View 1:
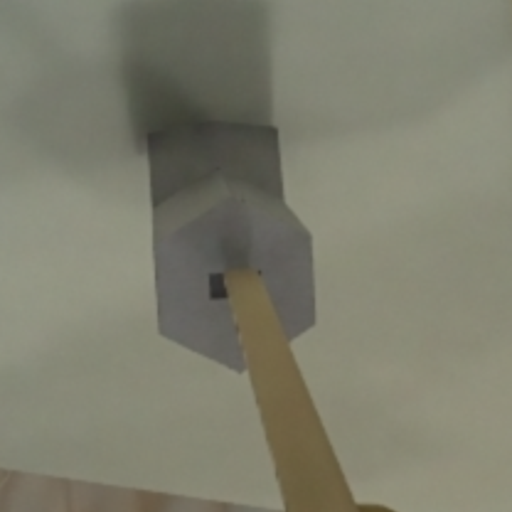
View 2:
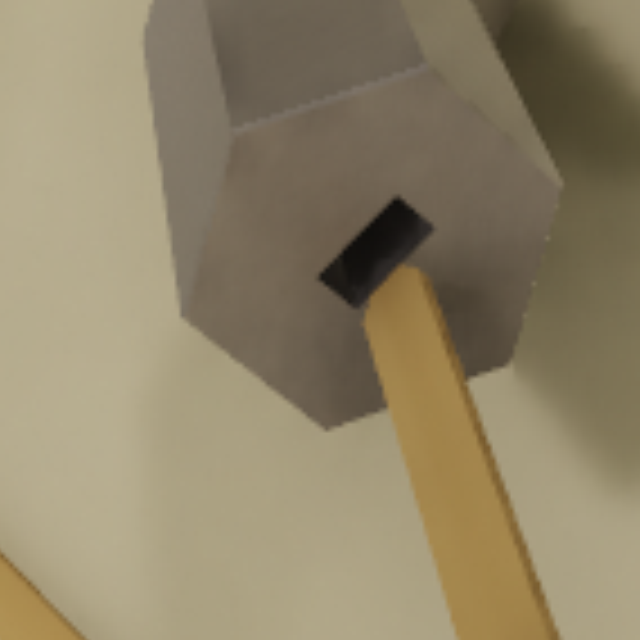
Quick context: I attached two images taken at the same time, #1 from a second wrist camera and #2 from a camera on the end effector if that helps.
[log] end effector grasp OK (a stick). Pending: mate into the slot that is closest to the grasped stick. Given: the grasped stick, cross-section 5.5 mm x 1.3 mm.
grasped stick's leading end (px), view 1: (240, 273)
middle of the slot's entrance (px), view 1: (235, 285)
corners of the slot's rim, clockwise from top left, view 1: (208, 273), (260, 270), (262, 296), (210, 299)
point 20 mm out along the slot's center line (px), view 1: (242, 305)
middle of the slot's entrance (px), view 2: (376, 252)
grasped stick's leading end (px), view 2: (391, 285)
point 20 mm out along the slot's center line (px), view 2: (421, 394)
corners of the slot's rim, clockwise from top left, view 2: (396, 195), (436, 228), (356, 310), (316, 277)
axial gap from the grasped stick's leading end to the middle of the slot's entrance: 1.4 mm
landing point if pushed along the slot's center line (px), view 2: (388, 276)
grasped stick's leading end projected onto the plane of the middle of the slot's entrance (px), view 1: (239, 272)
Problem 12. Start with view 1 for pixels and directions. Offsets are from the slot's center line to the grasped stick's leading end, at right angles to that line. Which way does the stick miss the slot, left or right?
right
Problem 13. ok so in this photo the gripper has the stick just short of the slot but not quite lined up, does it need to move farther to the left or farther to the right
farther to the left
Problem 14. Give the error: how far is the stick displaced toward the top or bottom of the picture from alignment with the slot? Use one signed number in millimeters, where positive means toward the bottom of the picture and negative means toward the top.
-2.1 mm
